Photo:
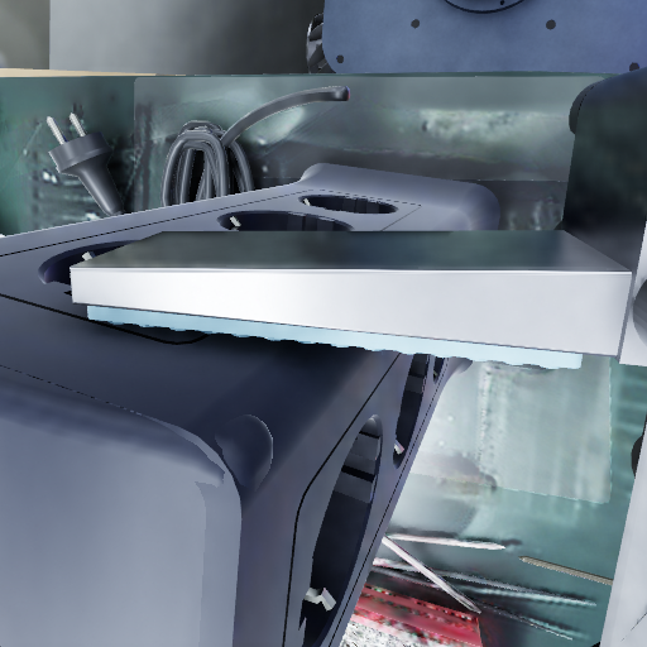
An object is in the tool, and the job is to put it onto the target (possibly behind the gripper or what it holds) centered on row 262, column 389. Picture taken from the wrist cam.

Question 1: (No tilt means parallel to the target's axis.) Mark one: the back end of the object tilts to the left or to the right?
left

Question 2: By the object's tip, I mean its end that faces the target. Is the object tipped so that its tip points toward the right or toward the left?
Its tip points toward the right.

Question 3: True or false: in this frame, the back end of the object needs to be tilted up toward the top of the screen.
True

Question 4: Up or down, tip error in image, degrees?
Up 4°
